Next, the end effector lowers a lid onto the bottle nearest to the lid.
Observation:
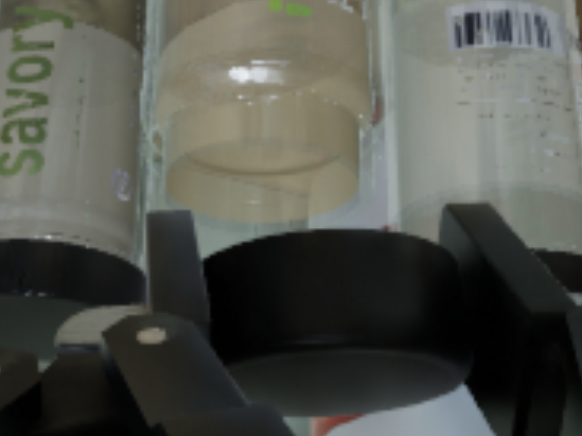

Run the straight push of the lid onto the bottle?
Not yet. Tilt the lid's tail end 4° to the left, pivoting on its leading end. Shift the lid 9.0 mm to the left and 8.8 mm further from the camera. Then slide it straight on.
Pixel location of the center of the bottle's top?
(260, 194)
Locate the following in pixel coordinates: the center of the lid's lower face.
(317, 279)
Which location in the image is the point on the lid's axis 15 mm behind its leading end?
(326, 375)
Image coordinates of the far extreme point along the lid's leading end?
(314, 321)
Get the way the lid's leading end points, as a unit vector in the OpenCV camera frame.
[0.00, -0.92, 0.40]
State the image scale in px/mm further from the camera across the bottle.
2.6
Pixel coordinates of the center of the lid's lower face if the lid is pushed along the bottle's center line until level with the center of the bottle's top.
(316, 170)
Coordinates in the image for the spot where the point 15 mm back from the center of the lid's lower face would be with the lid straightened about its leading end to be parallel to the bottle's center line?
(319, 375)
